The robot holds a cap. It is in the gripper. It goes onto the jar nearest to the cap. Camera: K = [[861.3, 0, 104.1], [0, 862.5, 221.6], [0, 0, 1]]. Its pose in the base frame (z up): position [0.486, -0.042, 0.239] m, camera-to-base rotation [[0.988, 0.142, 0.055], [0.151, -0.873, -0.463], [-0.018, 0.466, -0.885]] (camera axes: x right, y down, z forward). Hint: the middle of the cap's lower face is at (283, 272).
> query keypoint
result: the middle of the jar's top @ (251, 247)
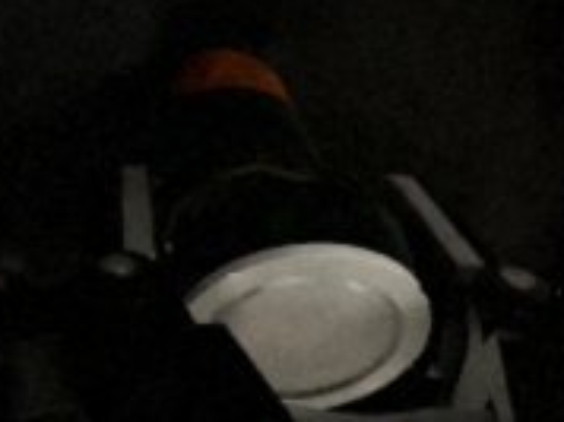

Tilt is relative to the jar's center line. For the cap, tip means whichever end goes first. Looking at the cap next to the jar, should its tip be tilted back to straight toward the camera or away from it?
Its tip should be tilted back away from the camera.
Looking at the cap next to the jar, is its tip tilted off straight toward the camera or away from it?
Its tip is tilted off toward the camera.
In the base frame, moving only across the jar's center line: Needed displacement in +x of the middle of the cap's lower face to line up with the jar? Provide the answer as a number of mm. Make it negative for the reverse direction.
+0.4
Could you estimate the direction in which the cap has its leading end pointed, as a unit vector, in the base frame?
[-0.07, 0.26, -0.96]
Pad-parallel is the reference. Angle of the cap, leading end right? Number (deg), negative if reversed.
-1
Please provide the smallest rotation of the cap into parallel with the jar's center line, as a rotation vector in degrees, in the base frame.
[-15, -4, 0]
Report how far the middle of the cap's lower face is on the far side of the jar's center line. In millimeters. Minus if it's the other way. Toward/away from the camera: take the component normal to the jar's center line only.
-9.2
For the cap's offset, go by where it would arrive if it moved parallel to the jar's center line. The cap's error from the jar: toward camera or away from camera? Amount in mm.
Toward camera, 9.2 mm.
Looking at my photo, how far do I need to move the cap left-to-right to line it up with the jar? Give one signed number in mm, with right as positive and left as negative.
-4.3 mm
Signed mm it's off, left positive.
-4.3 mm
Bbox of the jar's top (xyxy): [159, 164, 342, 323]
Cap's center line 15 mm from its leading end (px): (298, 343)
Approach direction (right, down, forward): [0.02, -0.47, 0.88]
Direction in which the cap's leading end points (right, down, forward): [-0.01, -0.69, 0.73]
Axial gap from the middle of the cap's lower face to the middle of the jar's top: 26.1 mm
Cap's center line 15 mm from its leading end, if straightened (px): (299, 323)
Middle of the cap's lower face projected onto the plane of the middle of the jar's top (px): (260, 202)
